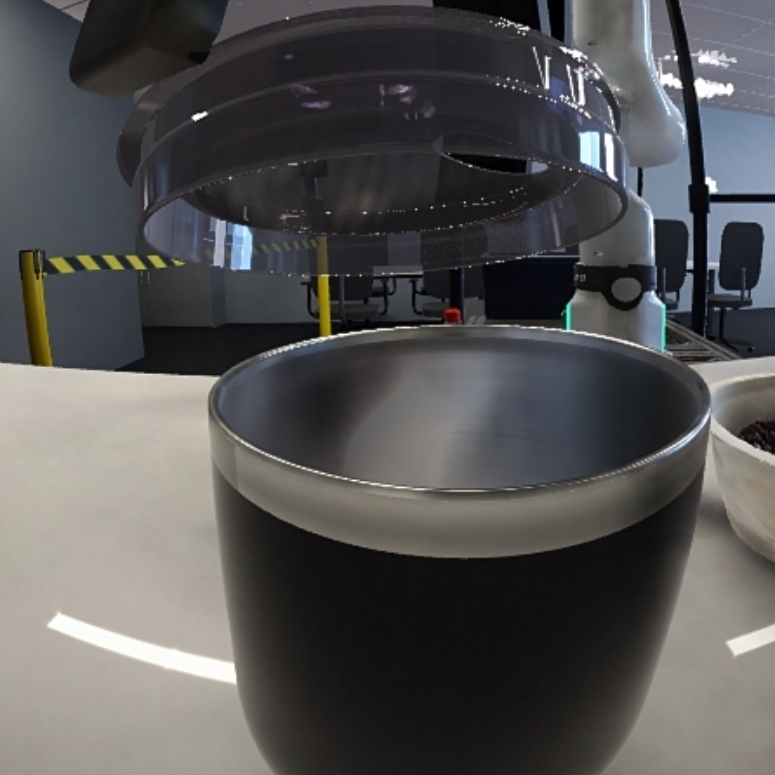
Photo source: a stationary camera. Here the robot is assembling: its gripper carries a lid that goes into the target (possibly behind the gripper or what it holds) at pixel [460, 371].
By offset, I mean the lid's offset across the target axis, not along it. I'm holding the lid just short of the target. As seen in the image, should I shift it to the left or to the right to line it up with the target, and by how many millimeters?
To the right, 11.7 mm

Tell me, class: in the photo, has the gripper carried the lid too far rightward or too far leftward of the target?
It has carried it too far leftward.

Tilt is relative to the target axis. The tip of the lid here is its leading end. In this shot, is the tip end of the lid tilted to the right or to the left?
It's tilted to the right.

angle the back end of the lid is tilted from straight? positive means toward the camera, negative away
-12°

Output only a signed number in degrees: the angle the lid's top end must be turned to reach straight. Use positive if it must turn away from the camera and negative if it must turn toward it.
-12

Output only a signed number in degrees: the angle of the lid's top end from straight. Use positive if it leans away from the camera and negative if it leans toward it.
12
